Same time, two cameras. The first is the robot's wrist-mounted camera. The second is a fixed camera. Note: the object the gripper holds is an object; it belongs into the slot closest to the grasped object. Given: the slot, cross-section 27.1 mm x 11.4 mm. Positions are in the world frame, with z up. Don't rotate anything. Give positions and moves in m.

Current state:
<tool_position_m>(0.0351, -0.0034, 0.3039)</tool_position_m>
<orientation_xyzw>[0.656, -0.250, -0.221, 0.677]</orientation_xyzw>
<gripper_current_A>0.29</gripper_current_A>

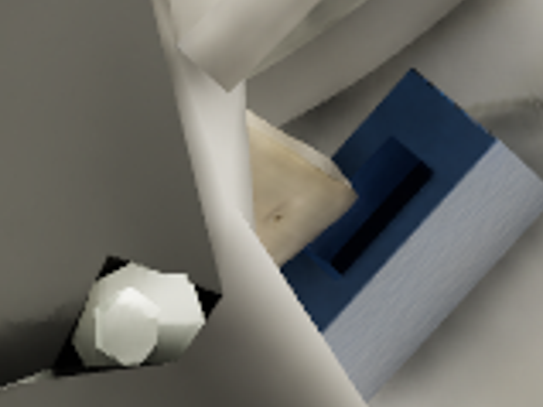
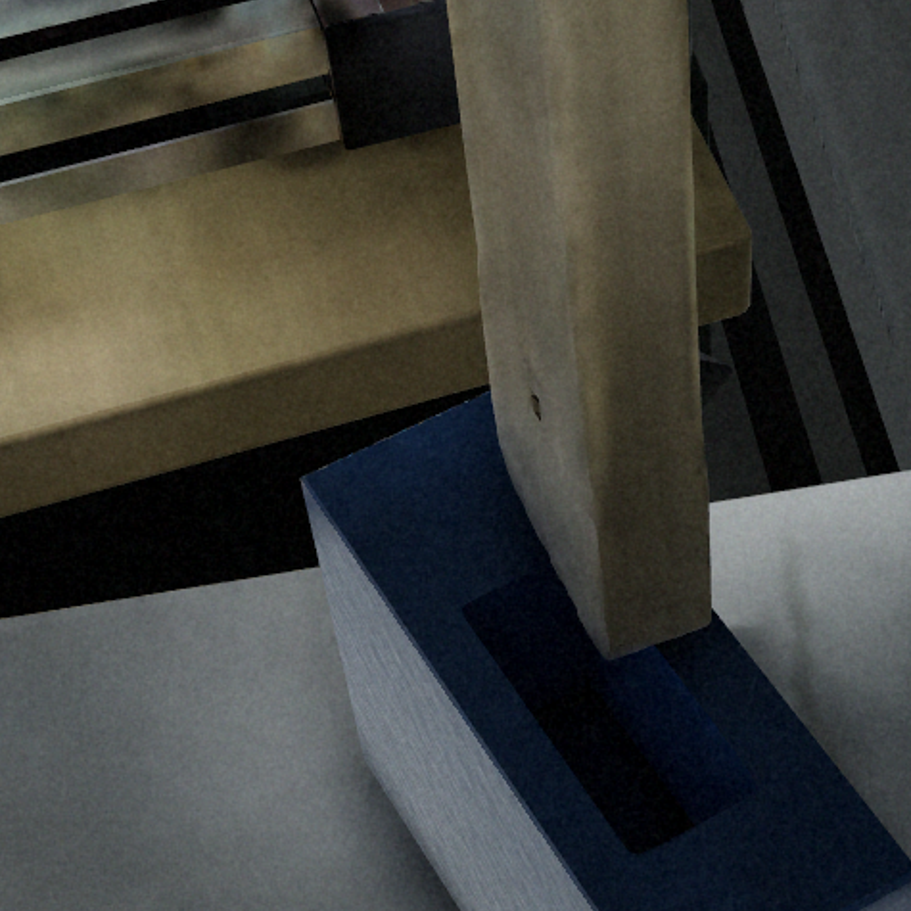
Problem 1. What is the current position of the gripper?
(0.0351, -0.0034, 0.3039)

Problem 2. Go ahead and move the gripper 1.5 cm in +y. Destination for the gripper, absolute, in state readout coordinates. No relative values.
(0.0351, 0.0116, 0.3039)
